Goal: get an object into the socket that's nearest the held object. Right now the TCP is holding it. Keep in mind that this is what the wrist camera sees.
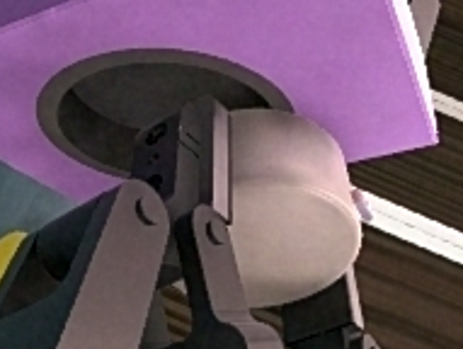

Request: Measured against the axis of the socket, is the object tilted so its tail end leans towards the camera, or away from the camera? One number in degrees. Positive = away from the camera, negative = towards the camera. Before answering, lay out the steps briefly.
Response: If it were straight, the object would be seen about 64° from end-on
It's seen about 47° from end-on
Its tail end leans 64 - 47 = 17° towards the camera, so its leading end points away from the camera
So: -17
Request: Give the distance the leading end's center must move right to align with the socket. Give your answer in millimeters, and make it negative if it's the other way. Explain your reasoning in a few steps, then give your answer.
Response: Leading end at x=251, y=180, socket at x=170, y=130
Gap along the axis ≈ 8.0 mm
Pushed straight in, it lands at x=251, y=156
Its miss has a component of 81.5 px right
Scale that way ≈ 3.53 px/mm
Offset = 81.5 / 3.53 = 23.1 mm
So: -23.1
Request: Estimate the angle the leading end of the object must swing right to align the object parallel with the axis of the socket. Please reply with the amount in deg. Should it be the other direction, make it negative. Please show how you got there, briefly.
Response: Leading end at x=251, y=180
20 mm back along its center line: x=256, y=234
If it were straight, that would be at x=253, y=245
The difference has a component of 2.3 px right
At about 3.67 px/mm, that's 2.3 / 3.67 = 0.6 mm
Its tail end leans asin(0.6 / 20) = 2° that way, so its leading end points left
So: 2
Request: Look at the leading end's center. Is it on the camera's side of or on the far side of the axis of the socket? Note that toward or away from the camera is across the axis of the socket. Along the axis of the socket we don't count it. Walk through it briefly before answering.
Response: Leading end at x=251, y=180, socket at x=170, y=130
Gap along the axis ≈ 8.0 mm
Pushed straight in, it lands at x=251, y=156
Its miss has a component of 24.5 px away from the camera
Scale that way ≈ 1.76 px/mm
Offset = 24.5 / 1.76 = 13.9 mm
So: far side
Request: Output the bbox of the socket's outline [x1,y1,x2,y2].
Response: [56, 62, 277, 178]
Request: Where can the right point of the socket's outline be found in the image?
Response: x=277, y=132
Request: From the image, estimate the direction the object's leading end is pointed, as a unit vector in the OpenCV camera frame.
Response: [-0.08, -0.73, 0.68]
